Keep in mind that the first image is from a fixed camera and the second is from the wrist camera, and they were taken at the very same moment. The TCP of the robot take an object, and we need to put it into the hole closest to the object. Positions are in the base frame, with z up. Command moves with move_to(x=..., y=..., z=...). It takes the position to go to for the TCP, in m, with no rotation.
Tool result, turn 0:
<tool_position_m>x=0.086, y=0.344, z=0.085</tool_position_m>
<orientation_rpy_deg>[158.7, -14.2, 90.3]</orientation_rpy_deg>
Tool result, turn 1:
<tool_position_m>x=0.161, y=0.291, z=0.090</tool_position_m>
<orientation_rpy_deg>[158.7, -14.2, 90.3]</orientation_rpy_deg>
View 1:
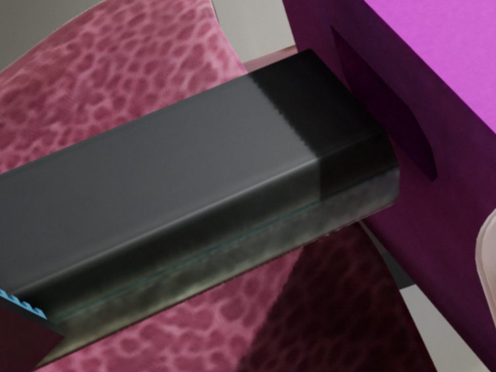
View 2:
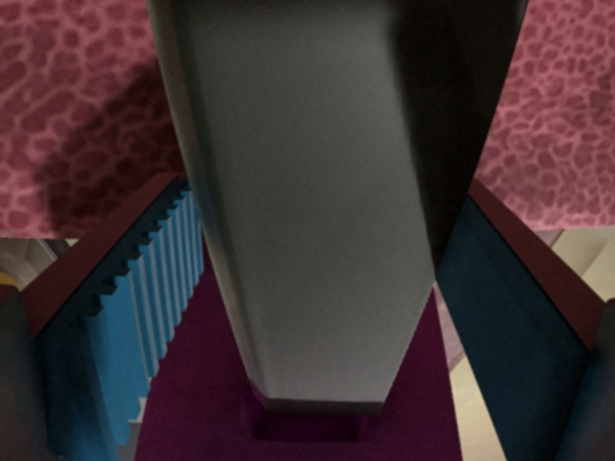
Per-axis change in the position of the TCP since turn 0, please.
x=0.075, y=-0.053, z=0.005
